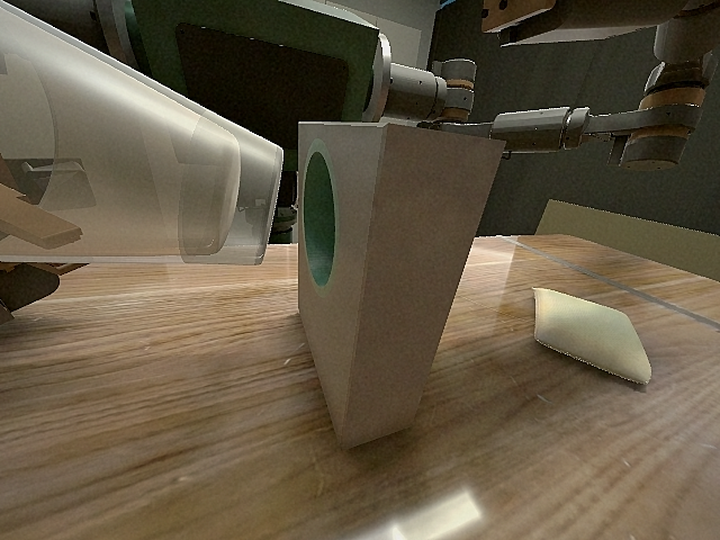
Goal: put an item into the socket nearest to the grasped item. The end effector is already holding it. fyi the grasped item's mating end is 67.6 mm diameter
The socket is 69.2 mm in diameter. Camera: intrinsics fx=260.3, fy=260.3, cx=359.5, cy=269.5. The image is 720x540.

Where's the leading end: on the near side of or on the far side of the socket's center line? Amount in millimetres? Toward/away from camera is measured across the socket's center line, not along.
Can't tell exactly from this view: probably between 3 mm to the near side and 9 mm to the far side. A closer look or another angle would help.
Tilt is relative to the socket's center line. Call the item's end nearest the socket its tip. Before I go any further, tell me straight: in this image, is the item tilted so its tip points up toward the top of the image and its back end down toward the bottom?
No
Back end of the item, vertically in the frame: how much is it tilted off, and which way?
14°, up
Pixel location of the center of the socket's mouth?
[315, 222]
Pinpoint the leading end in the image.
[272, 208]
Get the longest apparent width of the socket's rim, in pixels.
136 px
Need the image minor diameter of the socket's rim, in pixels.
31 px
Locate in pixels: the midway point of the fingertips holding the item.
[69, 250]
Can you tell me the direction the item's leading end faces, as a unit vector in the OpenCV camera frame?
[0.91, 0.17, 0.39]
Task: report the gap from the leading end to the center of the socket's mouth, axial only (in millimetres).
21 mm
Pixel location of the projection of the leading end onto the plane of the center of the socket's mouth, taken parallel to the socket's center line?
[313, 209]
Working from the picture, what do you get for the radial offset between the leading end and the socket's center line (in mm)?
9 mm
